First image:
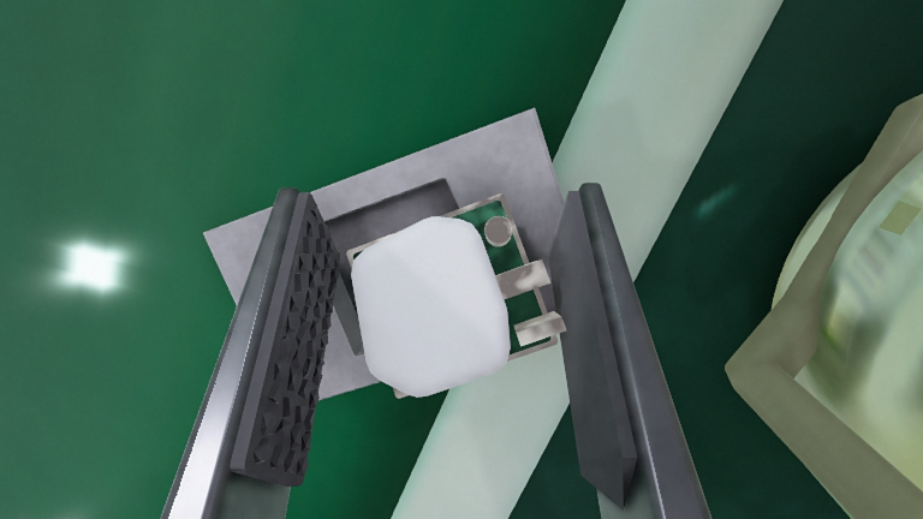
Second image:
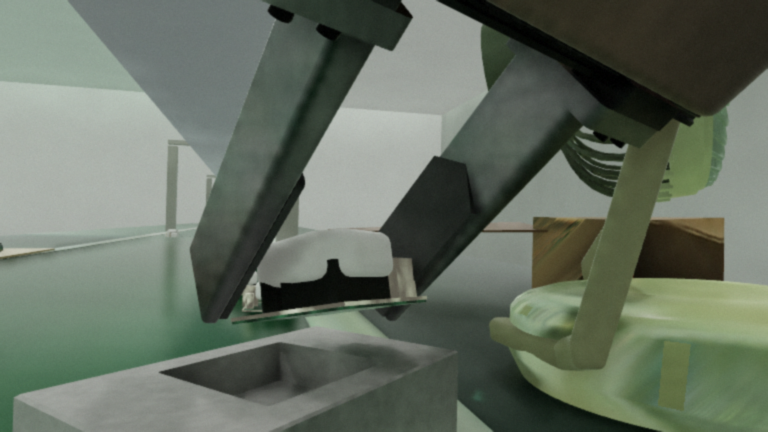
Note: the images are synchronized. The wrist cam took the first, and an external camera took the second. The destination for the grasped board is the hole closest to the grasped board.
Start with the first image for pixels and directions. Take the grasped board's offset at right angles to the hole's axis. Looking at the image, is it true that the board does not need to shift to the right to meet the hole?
Yes
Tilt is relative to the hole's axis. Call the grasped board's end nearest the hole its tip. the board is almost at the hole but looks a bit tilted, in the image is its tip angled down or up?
its tip is angled down.
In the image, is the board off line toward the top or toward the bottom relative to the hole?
Toward the bottom
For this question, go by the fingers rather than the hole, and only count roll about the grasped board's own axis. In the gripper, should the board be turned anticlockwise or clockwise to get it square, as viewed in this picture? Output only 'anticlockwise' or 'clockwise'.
clockwise
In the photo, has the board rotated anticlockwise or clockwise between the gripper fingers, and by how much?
It has rotated 19° anticlockwise between the fingers.
